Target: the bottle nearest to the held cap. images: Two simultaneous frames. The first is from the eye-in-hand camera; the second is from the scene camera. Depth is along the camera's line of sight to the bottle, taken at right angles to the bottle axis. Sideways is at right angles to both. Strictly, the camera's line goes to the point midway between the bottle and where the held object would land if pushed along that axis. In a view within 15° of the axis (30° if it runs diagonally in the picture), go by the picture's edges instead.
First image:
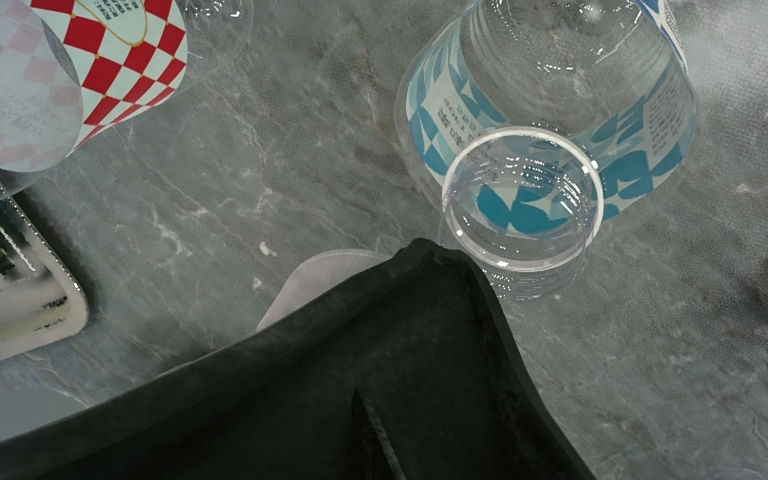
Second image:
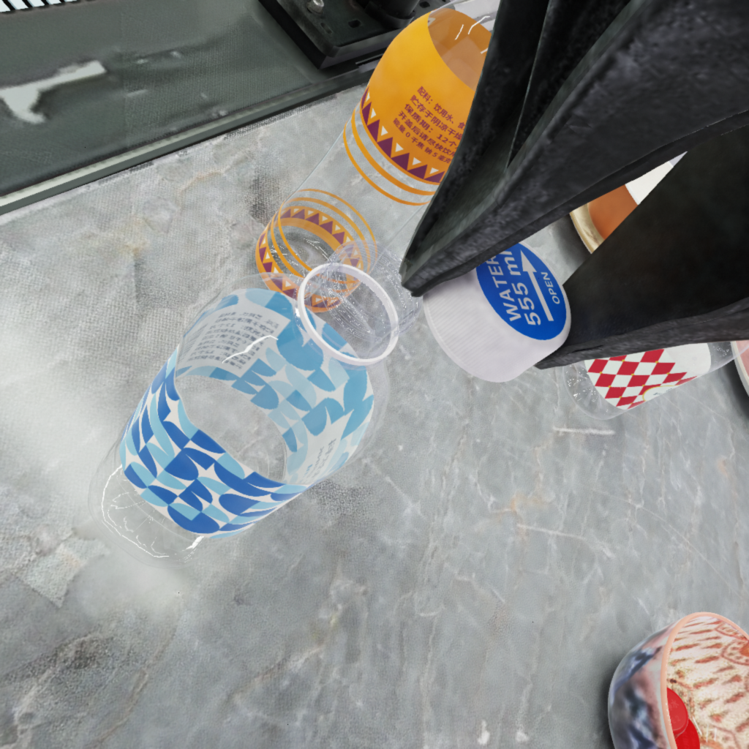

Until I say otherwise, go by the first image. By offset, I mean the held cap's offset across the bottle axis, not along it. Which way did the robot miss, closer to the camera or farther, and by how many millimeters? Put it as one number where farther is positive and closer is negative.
+14.1 mm

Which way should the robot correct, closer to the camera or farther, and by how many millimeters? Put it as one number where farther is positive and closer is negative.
-14.1 mm

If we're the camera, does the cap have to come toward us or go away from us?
toward us

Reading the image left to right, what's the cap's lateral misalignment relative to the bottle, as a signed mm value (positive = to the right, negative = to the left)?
-16.6 mm

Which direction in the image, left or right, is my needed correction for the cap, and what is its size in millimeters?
Right, 16.6 mm
